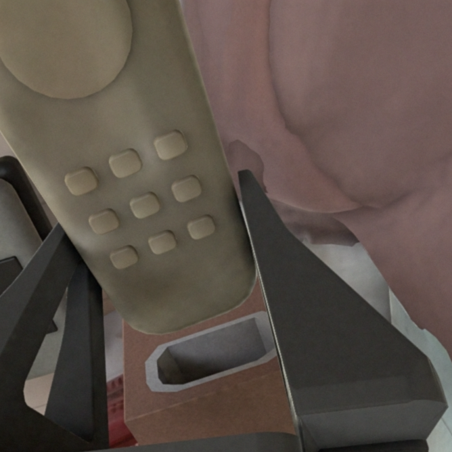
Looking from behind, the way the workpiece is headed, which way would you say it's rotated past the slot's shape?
Counterclockwise.
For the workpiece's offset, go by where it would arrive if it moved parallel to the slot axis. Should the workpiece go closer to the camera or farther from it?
Farther
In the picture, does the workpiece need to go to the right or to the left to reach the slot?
It needs to go to the left.
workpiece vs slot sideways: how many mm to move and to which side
1 mm, left
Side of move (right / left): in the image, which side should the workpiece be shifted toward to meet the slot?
Left
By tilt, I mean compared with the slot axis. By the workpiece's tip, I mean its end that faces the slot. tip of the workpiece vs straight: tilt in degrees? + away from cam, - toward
+5°
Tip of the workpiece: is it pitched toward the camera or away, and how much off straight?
Away, 5°
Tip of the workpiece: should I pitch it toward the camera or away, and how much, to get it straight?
Toward, 5°
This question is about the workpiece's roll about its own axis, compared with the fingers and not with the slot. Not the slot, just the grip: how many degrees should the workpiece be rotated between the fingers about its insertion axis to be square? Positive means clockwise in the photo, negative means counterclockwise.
11°
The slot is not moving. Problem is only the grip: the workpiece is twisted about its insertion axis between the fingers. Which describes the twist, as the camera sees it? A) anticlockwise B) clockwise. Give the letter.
A
